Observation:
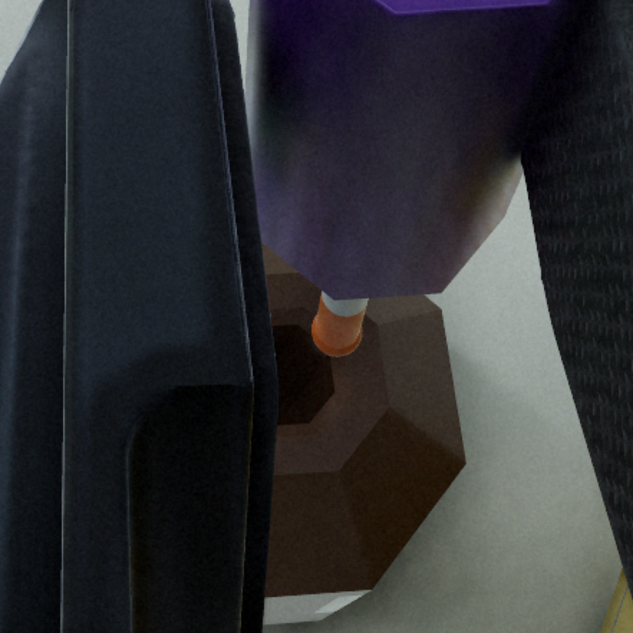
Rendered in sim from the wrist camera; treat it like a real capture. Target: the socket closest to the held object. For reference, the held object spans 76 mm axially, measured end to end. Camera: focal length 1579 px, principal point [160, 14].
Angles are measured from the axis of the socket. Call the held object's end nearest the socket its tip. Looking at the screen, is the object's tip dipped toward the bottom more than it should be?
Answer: Yes
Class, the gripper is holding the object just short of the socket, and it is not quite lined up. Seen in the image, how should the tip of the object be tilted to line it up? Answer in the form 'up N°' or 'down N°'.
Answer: up 3°
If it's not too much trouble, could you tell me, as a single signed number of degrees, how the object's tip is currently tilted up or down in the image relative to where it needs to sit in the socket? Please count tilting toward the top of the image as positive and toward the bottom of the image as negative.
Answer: -3°
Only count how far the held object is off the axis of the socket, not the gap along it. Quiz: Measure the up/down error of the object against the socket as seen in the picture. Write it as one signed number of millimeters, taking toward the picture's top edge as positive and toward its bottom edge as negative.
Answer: -4.0 mm
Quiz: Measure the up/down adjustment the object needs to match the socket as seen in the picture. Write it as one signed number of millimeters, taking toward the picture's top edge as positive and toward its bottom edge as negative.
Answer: +4.0 mm
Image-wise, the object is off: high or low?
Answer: Low
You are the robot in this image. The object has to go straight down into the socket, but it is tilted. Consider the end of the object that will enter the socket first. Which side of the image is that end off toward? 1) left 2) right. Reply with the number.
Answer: 2
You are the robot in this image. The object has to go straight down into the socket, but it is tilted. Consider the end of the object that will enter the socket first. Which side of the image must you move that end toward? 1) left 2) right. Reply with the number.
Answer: 1
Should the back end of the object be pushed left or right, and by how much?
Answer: Right, 6°
